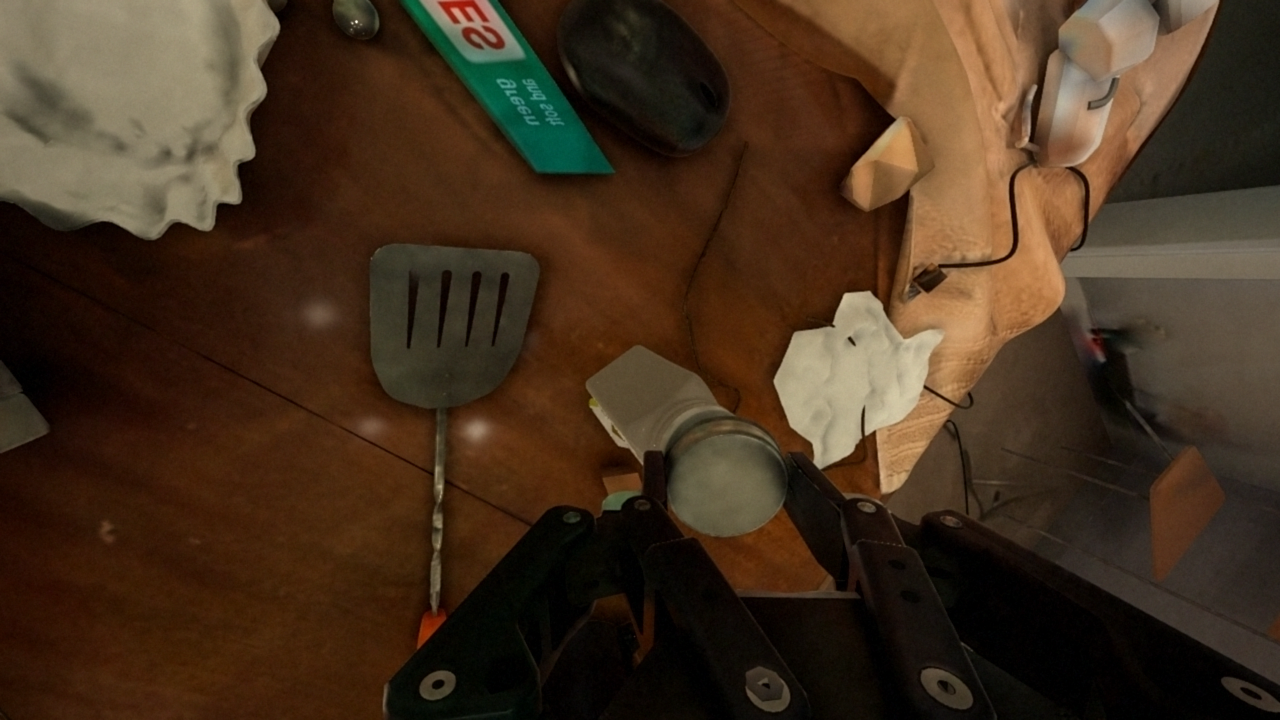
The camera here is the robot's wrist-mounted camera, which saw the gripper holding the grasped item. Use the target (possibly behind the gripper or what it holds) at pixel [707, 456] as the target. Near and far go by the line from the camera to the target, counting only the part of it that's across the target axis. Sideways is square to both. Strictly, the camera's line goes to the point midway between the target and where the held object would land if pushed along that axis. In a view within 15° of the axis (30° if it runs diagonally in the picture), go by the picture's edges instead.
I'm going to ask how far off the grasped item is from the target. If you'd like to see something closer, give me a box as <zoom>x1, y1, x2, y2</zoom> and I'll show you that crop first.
<zoom>610, 330, 820, 540</zoom>
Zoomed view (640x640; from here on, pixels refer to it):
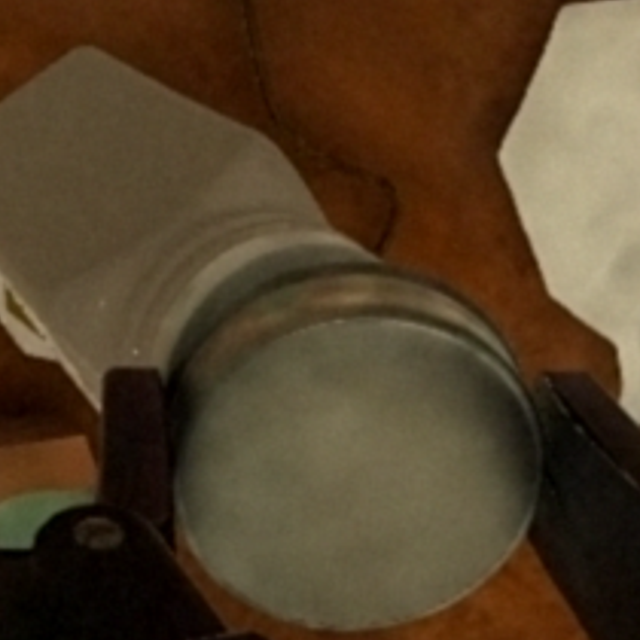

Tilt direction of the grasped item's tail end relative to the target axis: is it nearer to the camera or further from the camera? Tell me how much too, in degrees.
10° nearer

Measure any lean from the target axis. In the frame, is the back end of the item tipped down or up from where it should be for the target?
down

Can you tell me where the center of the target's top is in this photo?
(298, 386)

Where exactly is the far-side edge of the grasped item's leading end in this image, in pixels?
(459, 535)

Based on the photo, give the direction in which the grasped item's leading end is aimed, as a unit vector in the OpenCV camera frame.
[0.01, -0.32, 0.95]

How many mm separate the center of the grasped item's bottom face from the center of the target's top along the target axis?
11.6 mm

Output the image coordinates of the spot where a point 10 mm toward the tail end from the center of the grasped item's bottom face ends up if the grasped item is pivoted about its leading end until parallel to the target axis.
(386, 462)

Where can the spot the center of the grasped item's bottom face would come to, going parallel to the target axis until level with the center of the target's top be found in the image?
(295, 386)

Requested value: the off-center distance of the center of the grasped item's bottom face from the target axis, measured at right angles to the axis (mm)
0.4
